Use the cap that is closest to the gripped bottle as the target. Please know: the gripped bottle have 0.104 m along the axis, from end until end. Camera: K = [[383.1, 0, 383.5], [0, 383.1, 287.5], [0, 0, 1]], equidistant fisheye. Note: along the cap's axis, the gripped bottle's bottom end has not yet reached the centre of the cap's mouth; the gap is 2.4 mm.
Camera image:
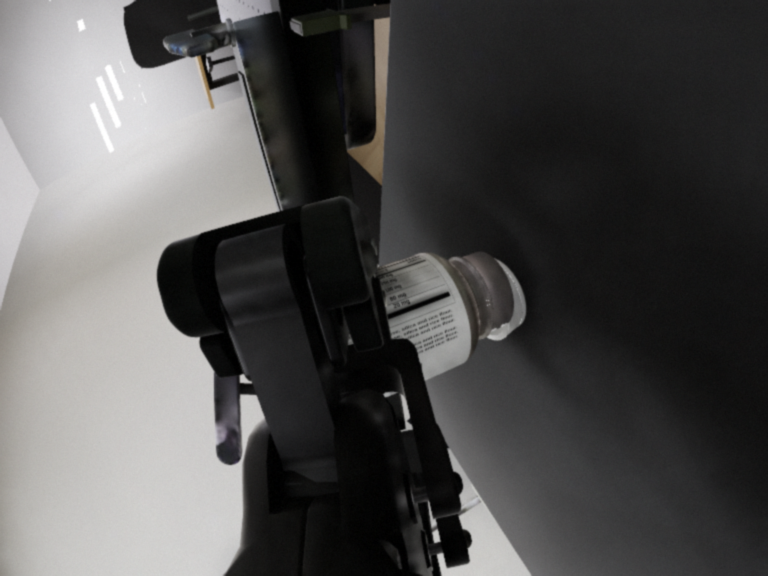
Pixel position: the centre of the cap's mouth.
(480, 303)
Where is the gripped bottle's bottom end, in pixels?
(489, 289)
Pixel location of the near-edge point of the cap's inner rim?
(497, 294)
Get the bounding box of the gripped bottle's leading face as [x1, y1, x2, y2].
[467, 251, 514, 326]
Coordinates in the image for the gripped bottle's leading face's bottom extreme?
(504, 325)
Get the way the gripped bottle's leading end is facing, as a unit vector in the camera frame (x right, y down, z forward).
[0.91, -0.31, 0.28]
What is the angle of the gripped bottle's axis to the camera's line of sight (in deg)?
59°
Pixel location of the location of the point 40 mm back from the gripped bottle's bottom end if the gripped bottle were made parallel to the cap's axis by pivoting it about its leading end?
(413, 328)
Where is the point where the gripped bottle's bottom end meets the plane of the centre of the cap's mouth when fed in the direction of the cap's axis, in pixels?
(493, 287)
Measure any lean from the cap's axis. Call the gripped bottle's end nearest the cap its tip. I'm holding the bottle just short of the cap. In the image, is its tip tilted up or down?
Down
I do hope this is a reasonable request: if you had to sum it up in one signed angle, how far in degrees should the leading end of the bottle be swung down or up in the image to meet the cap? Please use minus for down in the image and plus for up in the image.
+5°
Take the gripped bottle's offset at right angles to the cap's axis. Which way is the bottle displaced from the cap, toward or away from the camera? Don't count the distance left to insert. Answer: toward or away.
toward
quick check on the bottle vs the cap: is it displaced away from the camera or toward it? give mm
toward the camera, 17 mm
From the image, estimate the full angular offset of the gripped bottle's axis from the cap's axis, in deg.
5°
